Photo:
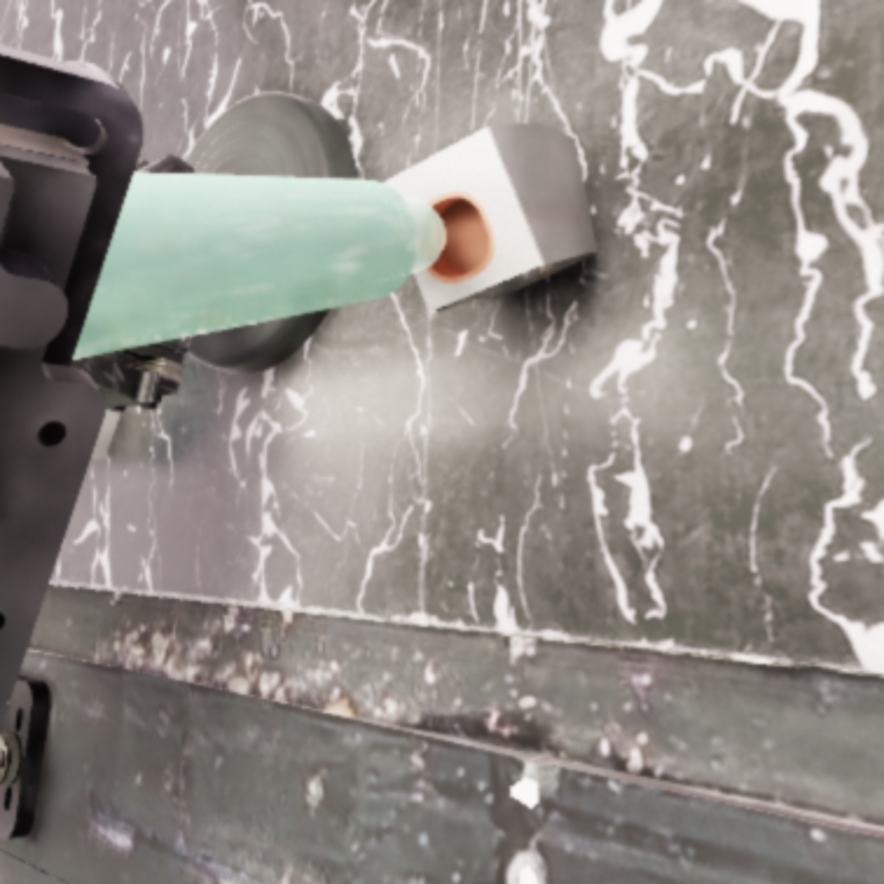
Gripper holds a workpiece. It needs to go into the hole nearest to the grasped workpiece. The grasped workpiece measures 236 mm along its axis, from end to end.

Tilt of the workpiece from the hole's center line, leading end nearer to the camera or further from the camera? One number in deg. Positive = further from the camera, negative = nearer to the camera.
+7
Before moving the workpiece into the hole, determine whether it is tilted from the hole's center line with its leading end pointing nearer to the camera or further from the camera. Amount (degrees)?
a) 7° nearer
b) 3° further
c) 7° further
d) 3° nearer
c
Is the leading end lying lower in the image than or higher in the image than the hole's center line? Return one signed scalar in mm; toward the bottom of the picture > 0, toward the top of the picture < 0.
-2.4
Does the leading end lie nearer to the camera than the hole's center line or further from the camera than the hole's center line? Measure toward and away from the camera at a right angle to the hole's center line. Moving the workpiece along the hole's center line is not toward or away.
Further
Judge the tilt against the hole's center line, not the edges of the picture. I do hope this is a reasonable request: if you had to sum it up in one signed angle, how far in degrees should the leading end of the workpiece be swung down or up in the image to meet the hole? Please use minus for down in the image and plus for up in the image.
+3°
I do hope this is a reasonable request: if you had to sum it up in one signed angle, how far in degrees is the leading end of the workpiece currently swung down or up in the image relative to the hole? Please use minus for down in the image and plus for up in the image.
-3°
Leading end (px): (421, 235)
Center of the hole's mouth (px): (453, 237)
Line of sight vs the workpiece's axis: 24°
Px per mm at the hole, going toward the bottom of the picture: 3.5
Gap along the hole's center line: 2.8 mm
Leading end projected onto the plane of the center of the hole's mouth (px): (426, 234)
